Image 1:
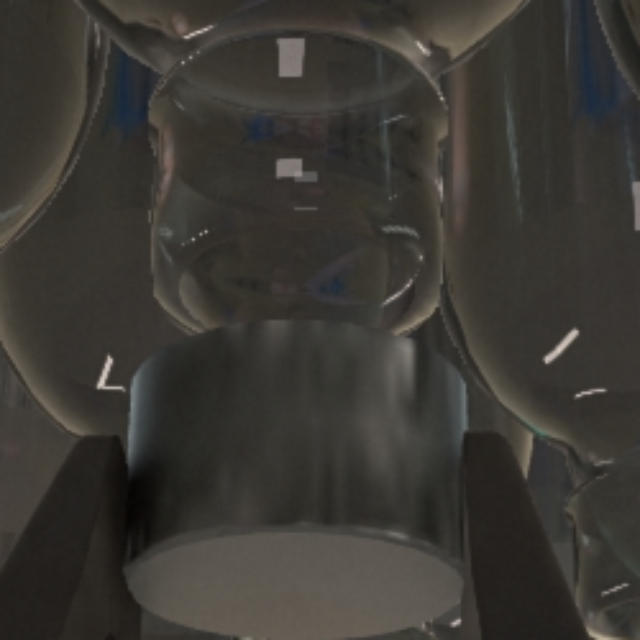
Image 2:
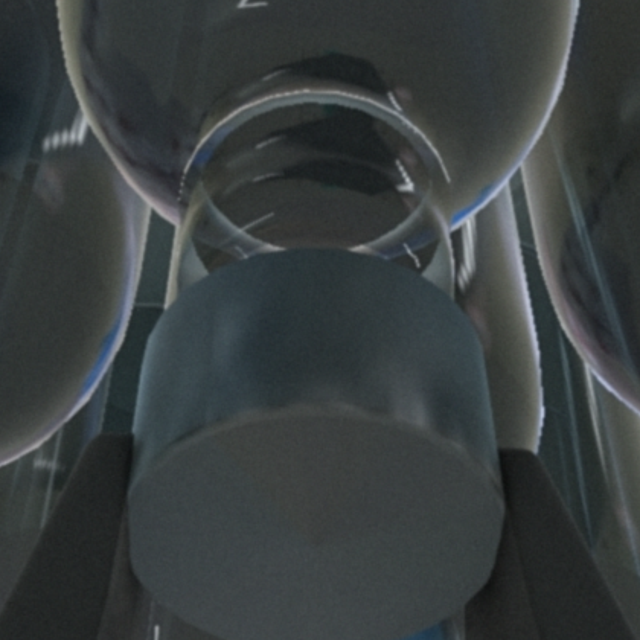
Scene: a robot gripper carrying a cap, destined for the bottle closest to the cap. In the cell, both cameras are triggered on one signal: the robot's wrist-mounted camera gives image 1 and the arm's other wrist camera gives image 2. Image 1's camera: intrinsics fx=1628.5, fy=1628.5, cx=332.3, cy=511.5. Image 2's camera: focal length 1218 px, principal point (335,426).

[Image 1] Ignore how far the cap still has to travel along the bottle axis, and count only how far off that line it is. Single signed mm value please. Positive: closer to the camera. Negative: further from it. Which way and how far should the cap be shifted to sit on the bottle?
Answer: 2
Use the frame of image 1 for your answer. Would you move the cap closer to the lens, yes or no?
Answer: Yes
